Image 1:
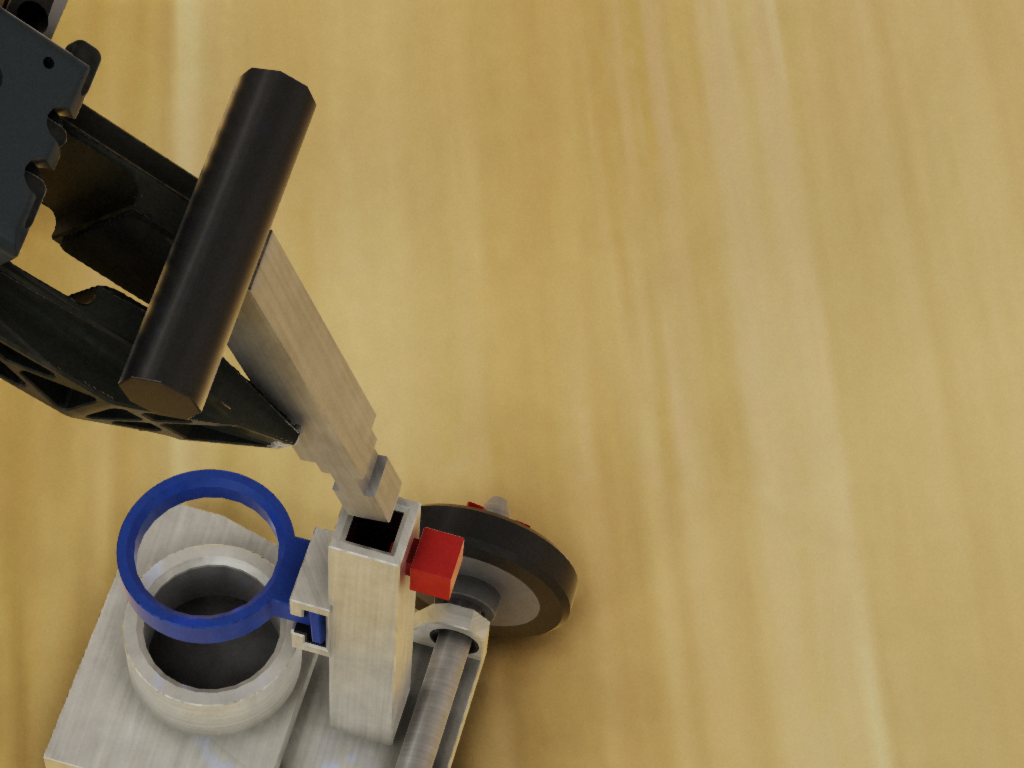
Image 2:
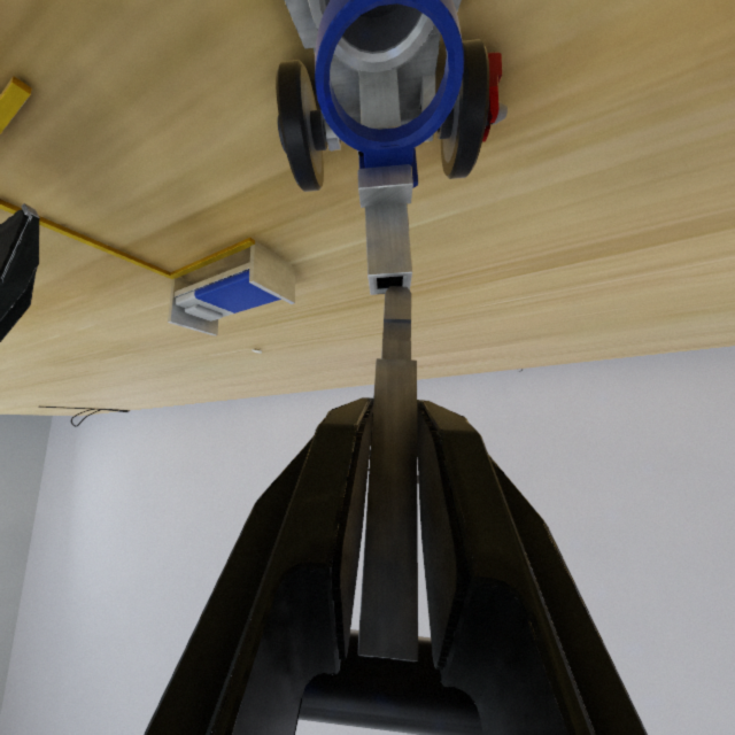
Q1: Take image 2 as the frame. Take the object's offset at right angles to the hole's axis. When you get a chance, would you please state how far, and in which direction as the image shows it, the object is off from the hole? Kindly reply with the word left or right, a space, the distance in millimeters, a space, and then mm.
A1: right 2.7 mm
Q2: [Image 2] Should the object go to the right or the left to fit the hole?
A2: It should go to the left.
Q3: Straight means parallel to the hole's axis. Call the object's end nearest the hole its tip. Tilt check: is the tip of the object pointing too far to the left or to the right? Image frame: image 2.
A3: right
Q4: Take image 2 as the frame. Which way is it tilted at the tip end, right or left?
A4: right
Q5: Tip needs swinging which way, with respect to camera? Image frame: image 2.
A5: Toward the camera.
